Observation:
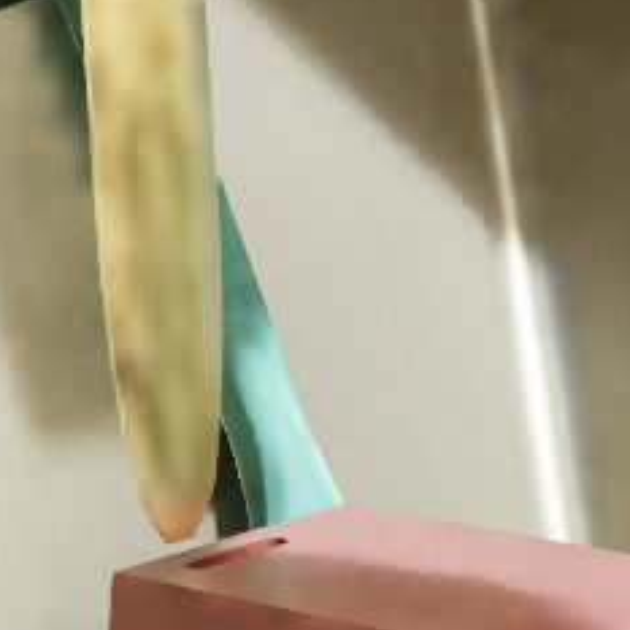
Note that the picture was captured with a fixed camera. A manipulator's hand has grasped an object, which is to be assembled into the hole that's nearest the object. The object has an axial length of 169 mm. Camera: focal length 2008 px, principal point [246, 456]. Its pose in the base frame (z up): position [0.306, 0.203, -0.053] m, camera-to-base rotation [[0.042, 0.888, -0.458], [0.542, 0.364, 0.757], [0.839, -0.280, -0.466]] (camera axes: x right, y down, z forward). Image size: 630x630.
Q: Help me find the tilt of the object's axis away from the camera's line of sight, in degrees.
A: 84.7°

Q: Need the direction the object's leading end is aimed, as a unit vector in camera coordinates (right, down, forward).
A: [0.05, 1.00, 0.05]

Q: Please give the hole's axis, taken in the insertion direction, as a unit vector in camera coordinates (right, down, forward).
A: [-0.07, 0.98, 0.18]

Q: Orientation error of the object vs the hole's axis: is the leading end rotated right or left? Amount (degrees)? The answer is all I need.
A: Right, 6.8°

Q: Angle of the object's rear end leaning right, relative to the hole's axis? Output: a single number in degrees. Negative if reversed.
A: -6.8

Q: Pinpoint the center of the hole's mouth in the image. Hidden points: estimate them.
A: [237, 553]

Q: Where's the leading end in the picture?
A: [179, 541]

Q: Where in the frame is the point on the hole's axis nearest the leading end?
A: [239, 530]

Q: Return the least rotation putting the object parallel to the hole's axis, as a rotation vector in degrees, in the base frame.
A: [-3, 9, 3]

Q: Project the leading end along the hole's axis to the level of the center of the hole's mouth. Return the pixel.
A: [178, 564]

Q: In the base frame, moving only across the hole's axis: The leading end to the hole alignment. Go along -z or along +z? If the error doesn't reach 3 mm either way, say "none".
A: none

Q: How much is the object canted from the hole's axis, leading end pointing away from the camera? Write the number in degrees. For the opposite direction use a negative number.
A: -7.5

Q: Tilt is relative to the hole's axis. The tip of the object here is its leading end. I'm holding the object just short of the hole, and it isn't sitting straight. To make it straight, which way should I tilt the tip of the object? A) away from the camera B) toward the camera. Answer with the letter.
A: A

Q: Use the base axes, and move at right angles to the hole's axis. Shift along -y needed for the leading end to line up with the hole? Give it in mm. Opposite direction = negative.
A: -6.7

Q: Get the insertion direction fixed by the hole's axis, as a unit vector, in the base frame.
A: [0.79, 0.46, -0.42]

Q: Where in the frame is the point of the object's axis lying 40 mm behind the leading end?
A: [154, 62]

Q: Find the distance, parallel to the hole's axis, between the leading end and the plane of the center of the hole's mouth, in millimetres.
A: 2.0 mm

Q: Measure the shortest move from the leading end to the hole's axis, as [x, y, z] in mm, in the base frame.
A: [-3.0, 6.7, 1.8]

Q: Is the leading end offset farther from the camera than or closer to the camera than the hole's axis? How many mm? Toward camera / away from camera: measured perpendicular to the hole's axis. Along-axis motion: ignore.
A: Closer, 5.6 mm
